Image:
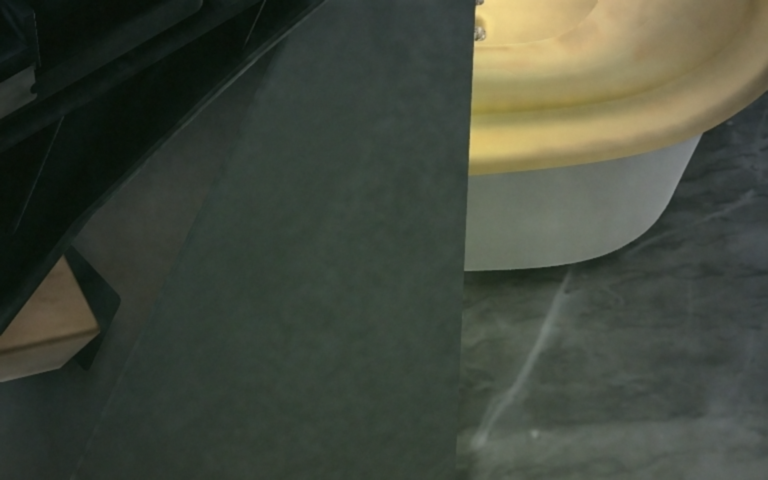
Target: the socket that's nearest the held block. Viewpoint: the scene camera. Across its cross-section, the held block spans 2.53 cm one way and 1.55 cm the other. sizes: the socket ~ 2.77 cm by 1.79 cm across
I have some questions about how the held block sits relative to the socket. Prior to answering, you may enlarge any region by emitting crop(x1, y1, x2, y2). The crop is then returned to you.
crop(0, 160, 320, 480)
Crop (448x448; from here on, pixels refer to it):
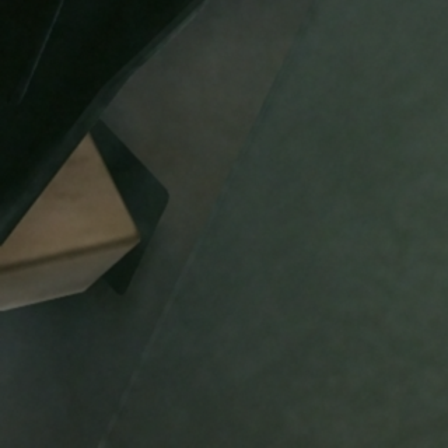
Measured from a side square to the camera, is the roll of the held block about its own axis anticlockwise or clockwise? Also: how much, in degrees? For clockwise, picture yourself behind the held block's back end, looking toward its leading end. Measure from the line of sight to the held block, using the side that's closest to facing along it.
anticlockwise, 22 degrees
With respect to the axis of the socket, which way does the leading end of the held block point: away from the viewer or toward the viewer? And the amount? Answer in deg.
0 degrees
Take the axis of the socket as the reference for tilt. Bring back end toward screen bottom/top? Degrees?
Toward screen top, 5°
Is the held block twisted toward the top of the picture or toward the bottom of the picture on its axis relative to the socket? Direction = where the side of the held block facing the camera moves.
down
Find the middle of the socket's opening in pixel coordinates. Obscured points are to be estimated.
[89, 185]
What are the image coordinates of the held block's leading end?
[76, 186]
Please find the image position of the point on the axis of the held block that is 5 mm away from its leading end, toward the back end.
[48, 192]
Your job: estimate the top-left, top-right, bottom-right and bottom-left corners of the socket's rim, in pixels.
[56, 72], [171, 194], [122, 299], [11, 176]
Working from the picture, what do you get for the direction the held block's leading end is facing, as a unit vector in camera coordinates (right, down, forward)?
[0.64, -0.14, 0.76]
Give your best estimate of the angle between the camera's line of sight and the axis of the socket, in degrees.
49 degrees
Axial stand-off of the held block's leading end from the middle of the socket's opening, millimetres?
2.2 mm
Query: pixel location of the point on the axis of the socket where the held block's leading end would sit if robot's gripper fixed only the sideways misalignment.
[77, 186]
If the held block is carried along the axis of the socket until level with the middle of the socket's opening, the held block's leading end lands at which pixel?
[88, 185]
